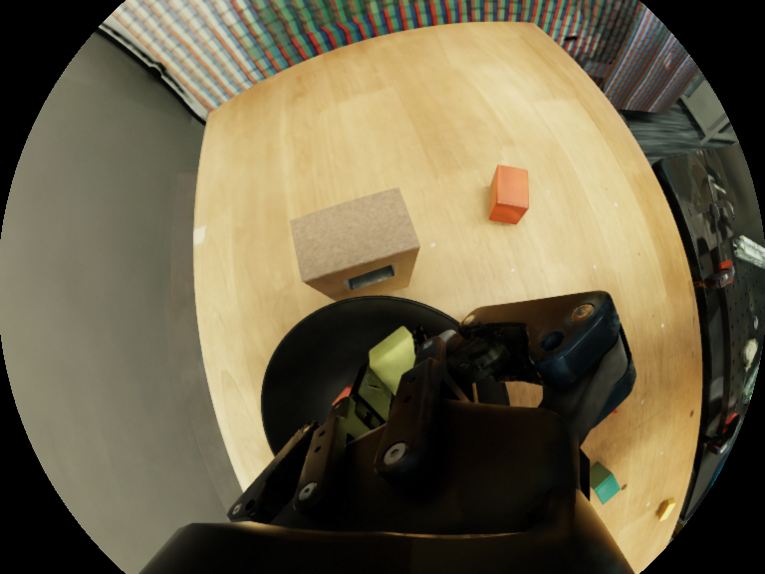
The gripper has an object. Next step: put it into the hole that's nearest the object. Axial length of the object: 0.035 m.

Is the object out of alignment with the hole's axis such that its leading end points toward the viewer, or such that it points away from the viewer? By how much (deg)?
14° toward
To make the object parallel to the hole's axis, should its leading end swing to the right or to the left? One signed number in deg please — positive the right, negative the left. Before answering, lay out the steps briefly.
Leading end at (387, 343)
20 mm back along its center line: (408, 368)
If it were straight, that would be at (396, 377)
The difference has a component of 14.0 px to the right
At about 1.74 px/mm, that's 14.0 / 1.74 = 8.0 mm
Its rear end leans asin(8.0 / 20) = 24° that way, so its leading end points to the left
Answer: +24
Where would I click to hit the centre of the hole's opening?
(370, 278)
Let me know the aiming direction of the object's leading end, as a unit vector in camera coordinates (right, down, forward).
[-0.64, -0.77, -0.08]
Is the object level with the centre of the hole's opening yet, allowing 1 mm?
No
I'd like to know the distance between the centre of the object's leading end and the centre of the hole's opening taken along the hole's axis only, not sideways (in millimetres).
39.0
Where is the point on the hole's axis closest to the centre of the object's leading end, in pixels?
(389, 343)
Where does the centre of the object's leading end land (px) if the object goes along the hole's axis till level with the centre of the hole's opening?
(368, 279)
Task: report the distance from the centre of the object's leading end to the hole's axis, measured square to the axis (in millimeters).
1.5
